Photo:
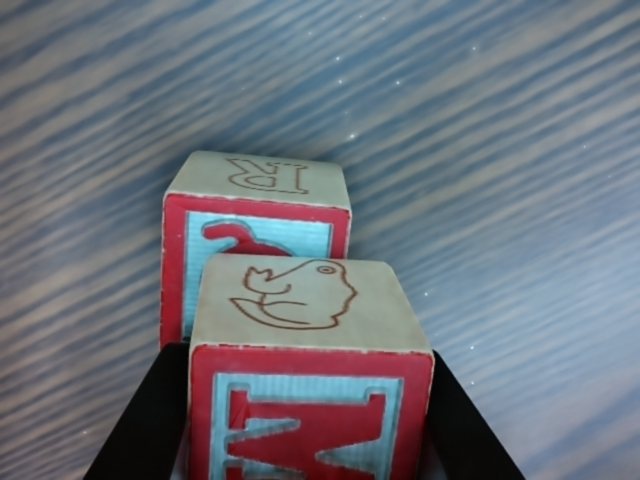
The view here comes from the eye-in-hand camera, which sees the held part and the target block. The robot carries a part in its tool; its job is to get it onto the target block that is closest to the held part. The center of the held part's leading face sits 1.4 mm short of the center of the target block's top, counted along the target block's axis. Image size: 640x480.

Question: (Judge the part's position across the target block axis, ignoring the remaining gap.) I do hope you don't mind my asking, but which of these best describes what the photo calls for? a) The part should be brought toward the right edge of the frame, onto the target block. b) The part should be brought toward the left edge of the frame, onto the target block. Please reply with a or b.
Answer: b
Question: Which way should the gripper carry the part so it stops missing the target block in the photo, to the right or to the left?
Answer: It should carry it to the left.
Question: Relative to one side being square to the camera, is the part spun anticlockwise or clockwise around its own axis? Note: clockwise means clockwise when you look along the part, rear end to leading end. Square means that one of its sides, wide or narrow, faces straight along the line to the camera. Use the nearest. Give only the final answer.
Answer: clockwise
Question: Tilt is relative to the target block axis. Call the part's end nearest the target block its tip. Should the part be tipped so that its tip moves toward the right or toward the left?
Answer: Its tip should move toward the right.
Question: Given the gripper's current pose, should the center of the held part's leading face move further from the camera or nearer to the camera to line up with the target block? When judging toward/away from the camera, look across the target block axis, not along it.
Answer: nearer
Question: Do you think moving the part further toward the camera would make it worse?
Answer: No
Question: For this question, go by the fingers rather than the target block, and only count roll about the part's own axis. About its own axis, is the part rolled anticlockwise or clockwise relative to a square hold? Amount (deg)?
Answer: 1 degree clockwise
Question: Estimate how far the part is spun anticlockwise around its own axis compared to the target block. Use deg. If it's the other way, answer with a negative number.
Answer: 1
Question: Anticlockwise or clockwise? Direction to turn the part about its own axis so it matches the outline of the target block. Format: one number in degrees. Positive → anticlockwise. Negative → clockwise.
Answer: -1
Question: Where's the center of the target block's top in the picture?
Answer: (252, 286)
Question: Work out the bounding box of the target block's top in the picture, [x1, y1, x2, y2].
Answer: [157, 189, 354, 373]
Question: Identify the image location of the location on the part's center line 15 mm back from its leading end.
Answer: (298, 388)
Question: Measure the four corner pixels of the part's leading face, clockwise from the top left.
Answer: (205, 250), (392, 260), (370, 418), (199, 414)
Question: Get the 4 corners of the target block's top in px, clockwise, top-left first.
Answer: (161, 189), (354, 206), (333, 373), (157, 360)
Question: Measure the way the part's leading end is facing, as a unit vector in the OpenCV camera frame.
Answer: [-0.09, -0.34, 0.93]
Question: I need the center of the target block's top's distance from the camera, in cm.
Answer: 11.4 cm
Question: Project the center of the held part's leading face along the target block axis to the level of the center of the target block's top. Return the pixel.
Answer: (292, 335)
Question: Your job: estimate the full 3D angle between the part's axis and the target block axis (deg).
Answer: 4
